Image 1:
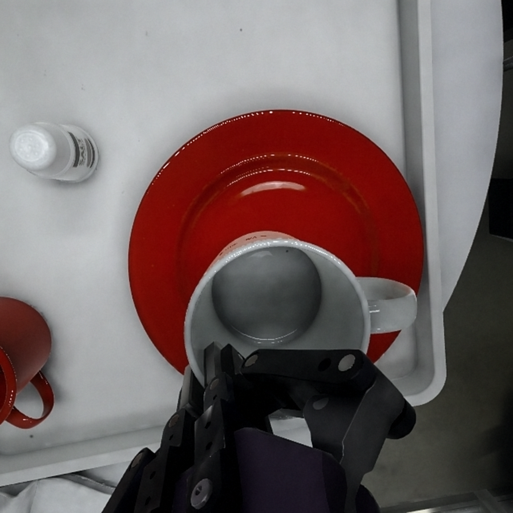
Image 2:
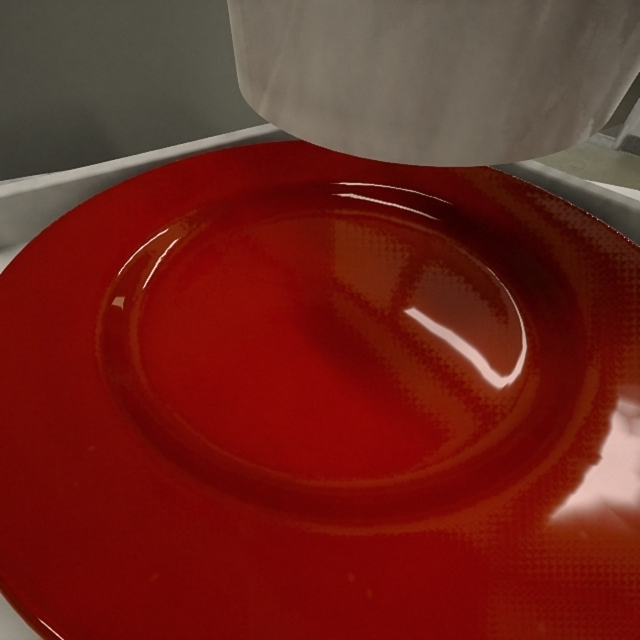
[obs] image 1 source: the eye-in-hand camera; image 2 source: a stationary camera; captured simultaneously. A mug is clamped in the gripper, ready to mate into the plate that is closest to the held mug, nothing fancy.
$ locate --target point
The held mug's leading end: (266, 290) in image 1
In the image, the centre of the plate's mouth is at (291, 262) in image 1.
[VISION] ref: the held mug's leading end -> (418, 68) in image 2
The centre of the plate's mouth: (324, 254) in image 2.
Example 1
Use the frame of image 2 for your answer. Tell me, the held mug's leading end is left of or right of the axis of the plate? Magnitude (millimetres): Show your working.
Leading end at (418, 68), plate at (324, 254)
Gap along the axis ≈ 69.9 mm
Pushed straight in, it lands at (374, 296)
Its miss has a component of 54.5 px right
Scale that way ≈ 2.58 px/mm
Offset = 54.5 / 2.58 = 21.1 mm
Answer: 21.1 mm right
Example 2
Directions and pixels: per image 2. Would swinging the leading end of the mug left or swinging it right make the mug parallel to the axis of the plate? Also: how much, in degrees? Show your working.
Leading end at (418, 68)
10 mm back along its center line: (428, 12)
If it were straight, that would be at (429, 11)
The difference has a component of 1.2 px left
At about 4.92 px/mm, that's 1.2 / 4.92 = 0.2 mm
Its tail end leans asin(0.2 / 10) = 1° that way, so its leading end points right
Answer: 1° left
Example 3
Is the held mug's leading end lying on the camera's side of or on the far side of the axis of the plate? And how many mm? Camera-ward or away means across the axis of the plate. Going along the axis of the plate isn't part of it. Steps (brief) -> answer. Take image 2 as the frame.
Image 2: leading end at (418, 68), plate at (324, 254)
Image 1: leading end at (266, 290), plate at (291, 262)
Let g be the gap along the axis, d the offset away from image 2's camera, and s the offset to the right in image 2
s ≈ 21.1 mm
In image 2 it looks 42.3 mm out along the axis: 0.81 g + 0.58 d - 0.05 s = 42.3
In image 1 it looks 2.6 mm out along the axis: 0.29 g + 0.94 d + 0.18 s = 2.6
Solving: g = 69.9 mm, d = -22.8 mm
Answer: 22.8 mm to the camera's side
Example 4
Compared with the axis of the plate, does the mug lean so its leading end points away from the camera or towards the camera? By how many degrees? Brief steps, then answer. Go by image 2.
Leading end at (418, 68)
10 mm back along its center line: (428, 12)
If it were straight, that would be at (429, 11)
The difference has a component of 0.9 px towards the camera
At about 0.74 px/mm, that's 0.9 / 0.74 = 1.2 mm
Its tail end leans asin(1.2 / 10) = 7° that way, so its leading end points away from the camera
Answer: 7° away
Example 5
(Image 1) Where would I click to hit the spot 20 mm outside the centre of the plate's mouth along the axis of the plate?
(295, 268)
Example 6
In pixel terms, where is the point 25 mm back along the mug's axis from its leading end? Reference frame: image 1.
(268, 298)
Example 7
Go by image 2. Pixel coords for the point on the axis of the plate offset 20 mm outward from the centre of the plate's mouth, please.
(326, 209)
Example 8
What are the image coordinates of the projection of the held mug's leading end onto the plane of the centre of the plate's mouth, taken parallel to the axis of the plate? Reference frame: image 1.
(255, 267)
